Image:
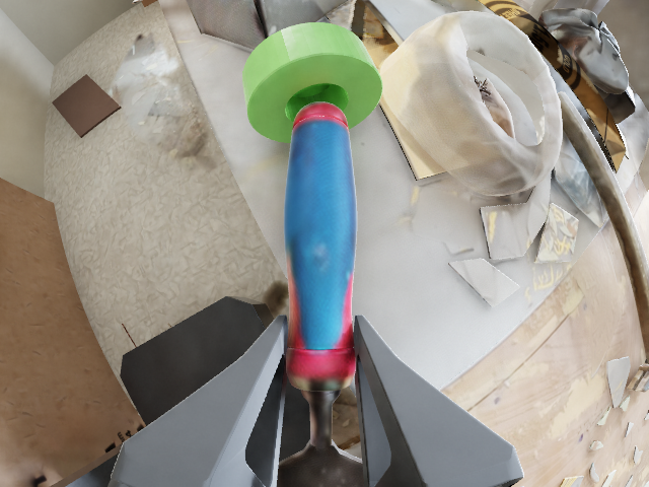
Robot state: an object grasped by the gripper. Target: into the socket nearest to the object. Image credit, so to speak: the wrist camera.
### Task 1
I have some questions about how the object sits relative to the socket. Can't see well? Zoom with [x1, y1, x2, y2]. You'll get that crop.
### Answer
[190, 0, 500, 310]
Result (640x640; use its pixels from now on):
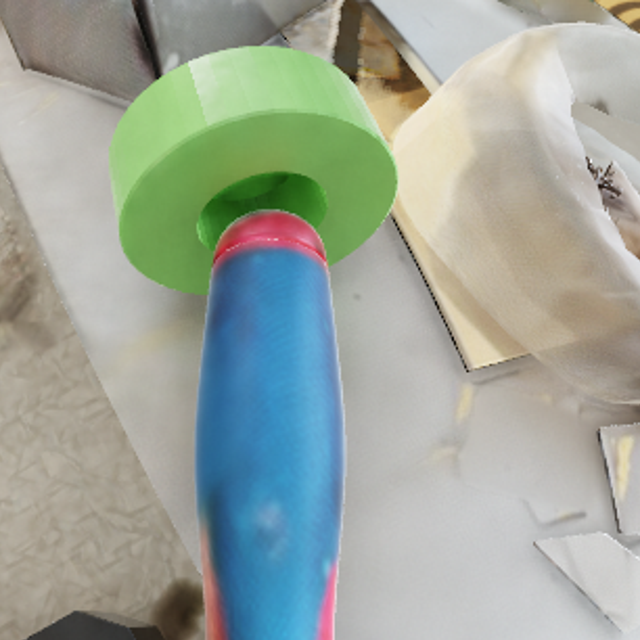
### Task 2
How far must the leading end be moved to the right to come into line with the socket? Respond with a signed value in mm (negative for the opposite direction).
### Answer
0
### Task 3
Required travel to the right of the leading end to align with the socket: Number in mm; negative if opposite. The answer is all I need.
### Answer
0
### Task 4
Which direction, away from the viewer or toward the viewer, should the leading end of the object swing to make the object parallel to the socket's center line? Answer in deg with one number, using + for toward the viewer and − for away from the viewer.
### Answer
+7
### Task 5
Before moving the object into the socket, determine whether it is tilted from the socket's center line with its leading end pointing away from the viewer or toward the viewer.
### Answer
Away
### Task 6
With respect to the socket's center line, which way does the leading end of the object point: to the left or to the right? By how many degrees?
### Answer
Right, 13°
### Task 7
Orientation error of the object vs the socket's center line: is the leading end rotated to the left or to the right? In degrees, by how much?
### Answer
Right, 13°
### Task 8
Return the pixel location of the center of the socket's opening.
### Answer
(263, 218)
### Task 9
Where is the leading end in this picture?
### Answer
(269, 236)
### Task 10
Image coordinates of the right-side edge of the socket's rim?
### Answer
(327, 199)
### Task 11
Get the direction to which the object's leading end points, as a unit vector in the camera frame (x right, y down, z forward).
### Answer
[-0.01, -0.96, 0.27]
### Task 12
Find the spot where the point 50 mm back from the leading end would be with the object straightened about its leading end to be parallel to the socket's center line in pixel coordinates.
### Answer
(329, 430)
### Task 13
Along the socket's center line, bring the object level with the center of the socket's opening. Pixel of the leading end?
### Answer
(263, 217)
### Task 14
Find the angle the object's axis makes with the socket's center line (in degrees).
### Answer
15°
